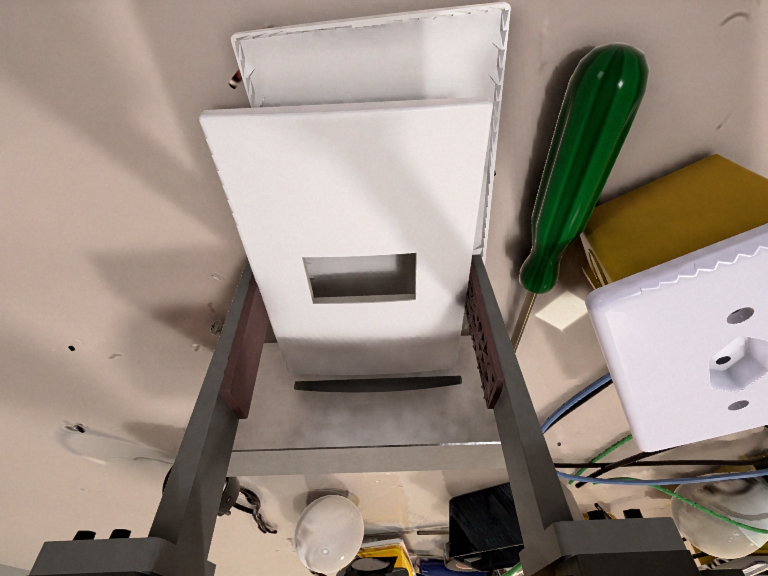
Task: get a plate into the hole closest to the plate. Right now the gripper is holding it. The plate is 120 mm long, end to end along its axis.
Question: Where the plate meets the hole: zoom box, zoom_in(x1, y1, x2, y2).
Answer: zoom_in(140, 90, 590, 540)
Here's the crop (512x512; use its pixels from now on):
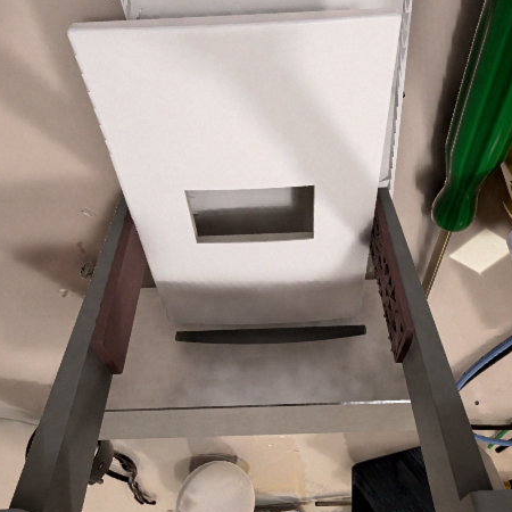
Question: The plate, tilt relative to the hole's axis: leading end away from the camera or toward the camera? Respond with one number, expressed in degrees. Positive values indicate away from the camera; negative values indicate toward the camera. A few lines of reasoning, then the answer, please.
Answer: Leading end at (264, 318)
50 mm back along its center line: (254, 232)
If it were straight, that would be at (254, 230)
The difference has a component of 1.8 px toward the camera
At about 1.98 px/mm, that's 1.8 / 1.98 = 0.9 mm
Its tail end leans asin(0.9 / 50) = 1° that way, so its leading end points away from the camera
=> 1
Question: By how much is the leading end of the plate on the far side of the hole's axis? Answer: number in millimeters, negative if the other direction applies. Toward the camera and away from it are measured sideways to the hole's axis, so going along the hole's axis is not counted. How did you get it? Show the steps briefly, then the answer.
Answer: Leading end at (264, 318), hole at (270, 335)
Gap along the axis ≈ 7.6 mm
Pushed straight in, it lands at (265, 329)
Its miss has a component of 7.3 px away from the camera
Scale that way ≈ 1.98 px/mm
Offset = 7.3 / 1.98 = 3.7 mm
=> 3.7
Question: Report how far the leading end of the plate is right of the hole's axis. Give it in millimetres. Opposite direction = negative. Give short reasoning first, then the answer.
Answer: Leading end at (264, 318), hole at (270, 335)
Gap along the axis ≈ 7.6 mm
Pushed straight in, it lands at (265, 329)
Its miss has a component of 4.6 px left
Scale that way ≈ 2.35 px/mm
Offset = 4.6 / 2.35 = 2.0 mm
=> -2.0
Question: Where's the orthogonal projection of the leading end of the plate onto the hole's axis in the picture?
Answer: (269, 325)
